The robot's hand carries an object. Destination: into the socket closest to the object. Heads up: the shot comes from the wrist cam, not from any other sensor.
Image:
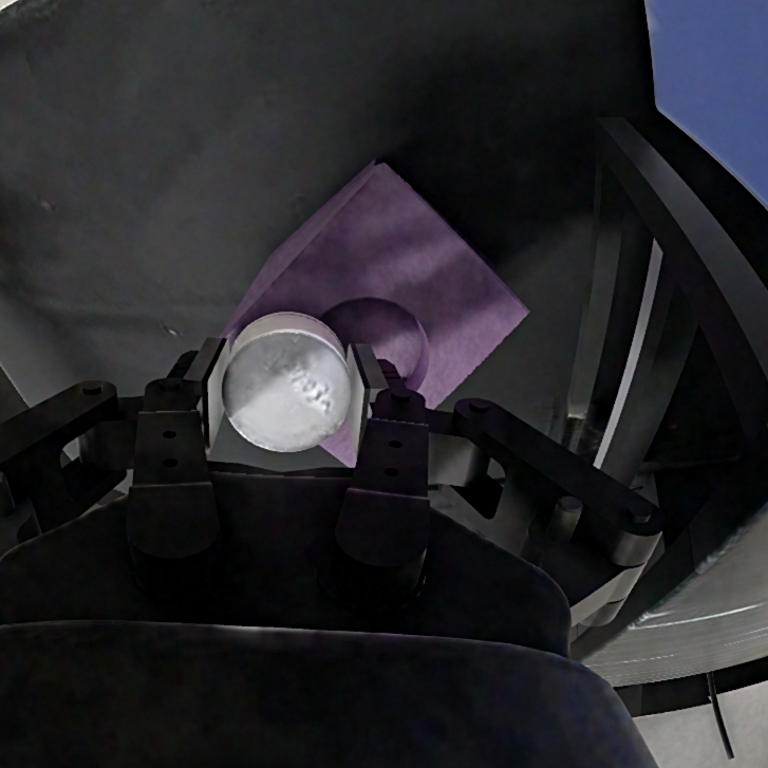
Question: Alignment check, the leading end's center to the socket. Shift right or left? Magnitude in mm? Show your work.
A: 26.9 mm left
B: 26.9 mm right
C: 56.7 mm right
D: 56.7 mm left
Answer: Leading end at [287, 370], socket at [365, 360]
Gap along the axis ≈ 3.6 mm
Pushed straight in, it lands at [288, 366]
Its miss has a component of 77.8 px left
Scale that way ≈ 2.89 px/mm
Offset = 77.8 / 2.89 = 26.9 mm
Final answer: B

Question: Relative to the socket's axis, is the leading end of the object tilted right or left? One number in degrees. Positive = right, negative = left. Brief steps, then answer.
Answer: Leading end at [287, 370]
20 mm back along its center line: [287, 391]
If it were straight, that would be at [283, 394]
The difference has a component of 4.4 px right
At about 3.32 px/mm, that's 4.4 / 3.32 = 1.3 mm
Its tail end leans asin(1.3 / 20) = 4° that way, so its leading end points left
Final answer: -4

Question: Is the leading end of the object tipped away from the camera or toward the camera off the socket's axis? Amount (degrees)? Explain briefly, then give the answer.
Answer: If it were straight, the object would be seen about 22° from end-on
It's seen about 19° from end-on
Its tail end leans 22 - 19 = 3° toward the camera, so its leading end points away from the camera
Final answer: away, 3°

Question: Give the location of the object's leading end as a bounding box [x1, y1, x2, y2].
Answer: [228, 311, 346, 423]

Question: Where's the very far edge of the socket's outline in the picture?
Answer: [365, 418]

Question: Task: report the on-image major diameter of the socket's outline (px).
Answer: 130 px

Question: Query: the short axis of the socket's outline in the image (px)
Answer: 119 px
